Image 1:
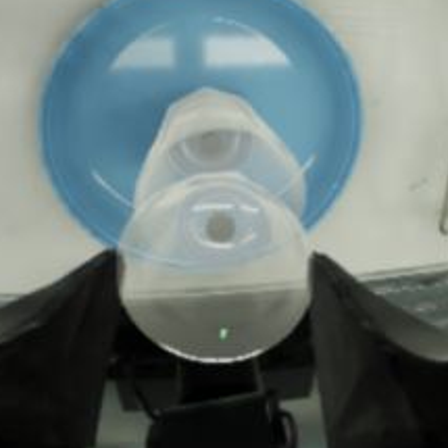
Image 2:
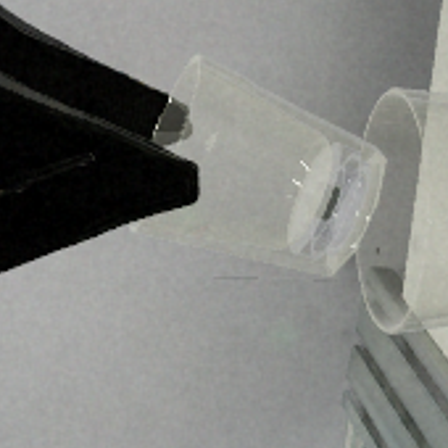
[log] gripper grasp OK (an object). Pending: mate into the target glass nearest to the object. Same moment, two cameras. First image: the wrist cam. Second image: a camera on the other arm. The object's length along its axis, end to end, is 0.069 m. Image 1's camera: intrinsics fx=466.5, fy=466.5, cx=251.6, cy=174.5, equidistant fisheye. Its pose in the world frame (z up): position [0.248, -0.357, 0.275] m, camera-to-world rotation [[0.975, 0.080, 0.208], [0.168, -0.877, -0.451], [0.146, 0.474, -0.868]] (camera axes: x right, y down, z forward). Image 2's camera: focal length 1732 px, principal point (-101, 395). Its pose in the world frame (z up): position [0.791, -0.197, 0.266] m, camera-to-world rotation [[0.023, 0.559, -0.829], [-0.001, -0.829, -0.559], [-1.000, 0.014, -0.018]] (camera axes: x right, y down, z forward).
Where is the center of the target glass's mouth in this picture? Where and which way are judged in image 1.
(221, 205)
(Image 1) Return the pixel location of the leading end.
(221, 219)
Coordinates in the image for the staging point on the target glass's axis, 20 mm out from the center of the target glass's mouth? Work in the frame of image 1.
(225, 230)
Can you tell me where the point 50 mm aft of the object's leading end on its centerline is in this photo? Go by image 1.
(216, 257)
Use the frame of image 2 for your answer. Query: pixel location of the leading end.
(355, 212)
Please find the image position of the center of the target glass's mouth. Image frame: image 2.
(389, 211)
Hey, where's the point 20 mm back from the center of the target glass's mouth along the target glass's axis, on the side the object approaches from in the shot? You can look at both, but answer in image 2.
(329, 212)
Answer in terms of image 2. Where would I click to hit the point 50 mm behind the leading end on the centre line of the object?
(215, 162)
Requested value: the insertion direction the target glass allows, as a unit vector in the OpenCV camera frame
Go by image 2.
[1.00, -0.01, 0.02]
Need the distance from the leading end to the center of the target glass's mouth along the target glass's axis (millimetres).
11 mm
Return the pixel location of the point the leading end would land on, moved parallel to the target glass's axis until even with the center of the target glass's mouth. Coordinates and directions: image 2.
(388, 212)
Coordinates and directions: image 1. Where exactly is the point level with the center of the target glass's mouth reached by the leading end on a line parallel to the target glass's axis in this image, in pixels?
(219, 206)
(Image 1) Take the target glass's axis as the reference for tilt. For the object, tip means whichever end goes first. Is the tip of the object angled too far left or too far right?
Too far right
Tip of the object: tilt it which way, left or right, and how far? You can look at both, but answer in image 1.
4° to the left
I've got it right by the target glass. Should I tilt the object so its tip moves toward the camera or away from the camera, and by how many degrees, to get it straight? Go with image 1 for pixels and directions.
Tip toward the camera, 20°
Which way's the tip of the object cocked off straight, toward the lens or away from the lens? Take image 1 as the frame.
Away
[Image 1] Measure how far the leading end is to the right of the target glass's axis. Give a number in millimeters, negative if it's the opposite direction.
-1
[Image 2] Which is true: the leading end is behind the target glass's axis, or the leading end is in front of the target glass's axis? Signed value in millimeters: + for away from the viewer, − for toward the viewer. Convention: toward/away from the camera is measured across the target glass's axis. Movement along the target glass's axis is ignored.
1
